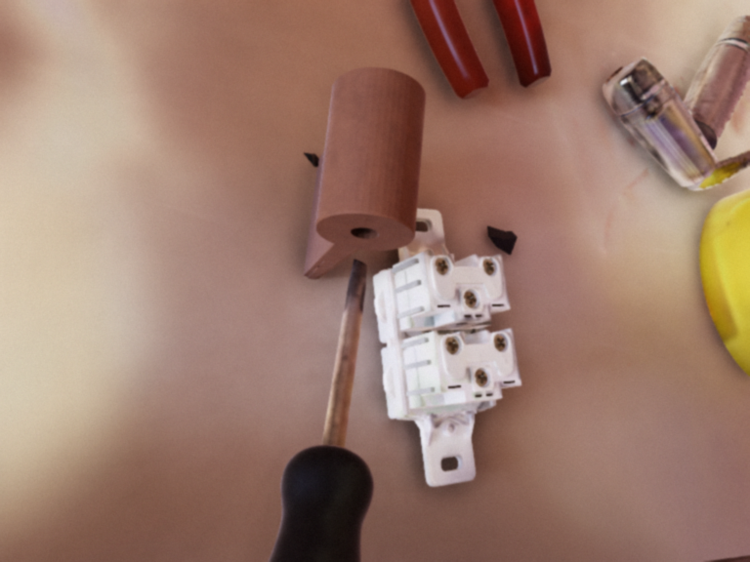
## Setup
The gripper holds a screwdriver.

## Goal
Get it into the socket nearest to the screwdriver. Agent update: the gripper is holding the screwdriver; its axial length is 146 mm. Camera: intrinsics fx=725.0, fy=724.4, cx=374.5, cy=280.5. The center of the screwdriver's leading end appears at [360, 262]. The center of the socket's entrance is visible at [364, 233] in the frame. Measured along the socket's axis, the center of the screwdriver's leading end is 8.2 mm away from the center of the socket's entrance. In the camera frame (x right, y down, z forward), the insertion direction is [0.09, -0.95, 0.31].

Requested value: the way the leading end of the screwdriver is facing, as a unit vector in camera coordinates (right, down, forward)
[0.08, -0.66, 0.75]
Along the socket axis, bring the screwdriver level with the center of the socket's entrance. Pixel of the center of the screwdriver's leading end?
[363, 233]
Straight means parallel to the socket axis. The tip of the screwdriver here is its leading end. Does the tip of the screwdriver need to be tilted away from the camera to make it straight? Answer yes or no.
no
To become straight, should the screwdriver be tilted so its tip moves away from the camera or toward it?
It should be tilted so its tip moves toward the camera.
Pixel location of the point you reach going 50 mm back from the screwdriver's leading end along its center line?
[338, 411]
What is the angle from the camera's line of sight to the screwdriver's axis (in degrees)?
40.4°
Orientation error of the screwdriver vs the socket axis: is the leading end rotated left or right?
right
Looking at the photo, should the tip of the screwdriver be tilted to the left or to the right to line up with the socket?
To the left.
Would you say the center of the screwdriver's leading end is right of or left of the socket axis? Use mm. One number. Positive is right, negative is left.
-0.3
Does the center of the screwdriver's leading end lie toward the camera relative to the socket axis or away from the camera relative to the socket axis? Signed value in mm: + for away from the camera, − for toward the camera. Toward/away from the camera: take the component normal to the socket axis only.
0.5
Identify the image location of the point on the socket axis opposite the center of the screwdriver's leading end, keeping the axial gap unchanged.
[361, 261]
